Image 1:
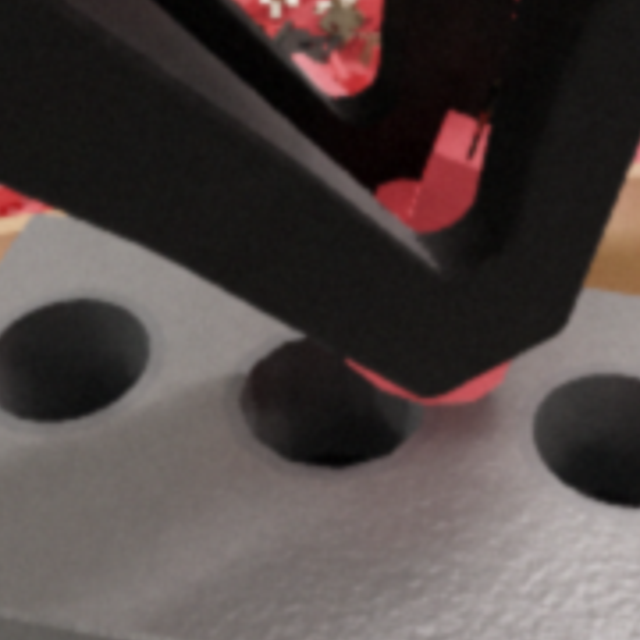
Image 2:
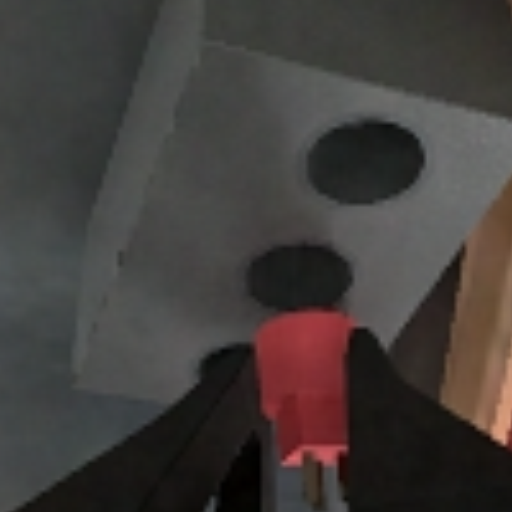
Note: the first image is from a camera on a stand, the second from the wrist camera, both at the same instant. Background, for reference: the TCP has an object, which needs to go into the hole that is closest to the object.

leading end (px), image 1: (415, 348)
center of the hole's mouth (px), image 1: (333, 396)
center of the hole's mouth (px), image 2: (298, 279)
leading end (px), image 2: (305, 328)
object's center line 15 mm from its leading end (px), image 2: (315, 415)
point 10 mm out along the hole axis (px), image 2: (302, 328)
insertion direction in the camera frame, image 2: [-0.06, -0.73, 0.68]
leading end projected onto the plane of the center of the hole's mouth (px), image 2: (304, 308)
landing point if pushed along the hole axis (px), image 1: (413, 380)
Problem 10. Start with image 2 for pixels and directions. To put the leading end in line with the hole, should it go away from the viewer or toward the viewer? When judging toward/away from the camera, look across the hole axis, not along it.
toward
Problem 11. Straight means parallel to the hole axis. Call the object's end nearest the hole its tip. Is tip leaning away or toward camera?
toward
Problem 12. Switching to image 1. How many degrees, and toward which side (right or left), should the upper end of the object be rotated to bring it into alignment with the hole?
14° to the left
